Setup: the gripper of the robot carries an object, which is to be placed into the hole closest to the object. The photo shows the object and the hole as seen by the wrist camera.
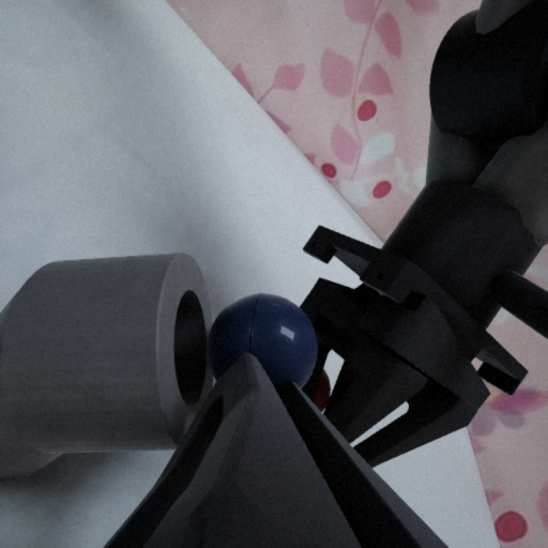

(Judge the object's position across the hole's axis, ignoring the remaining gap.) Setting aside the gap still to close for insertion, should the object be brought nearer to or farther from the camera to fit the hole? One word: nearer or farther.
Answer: nearer
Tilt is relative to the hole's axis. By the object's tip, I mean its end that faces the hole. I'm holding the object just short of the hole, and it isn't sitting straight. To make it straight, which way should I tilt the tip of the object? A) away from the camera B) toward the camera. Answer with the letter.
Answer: B
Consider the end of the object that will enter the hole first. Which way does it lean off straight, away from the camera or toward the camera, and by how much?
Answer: Away from the camera, 4.9°
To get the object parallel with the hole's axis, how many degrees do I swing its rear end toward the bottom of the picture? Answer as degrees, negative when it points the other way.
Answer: -4.6
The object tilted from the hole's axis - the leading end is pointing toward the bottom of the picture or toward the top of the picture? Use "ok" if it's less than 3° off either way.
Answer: Up
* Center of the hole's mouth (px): [192, 346]
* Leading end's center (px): [210, 345]
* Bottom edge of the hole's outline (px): [193, 406]
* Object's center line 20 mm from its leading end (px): [270, 348]
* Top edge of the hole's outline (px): [191, 290]
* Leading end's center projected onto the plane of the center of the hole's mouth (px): [197, 346]
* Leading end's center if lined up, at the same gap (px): [205, 346]
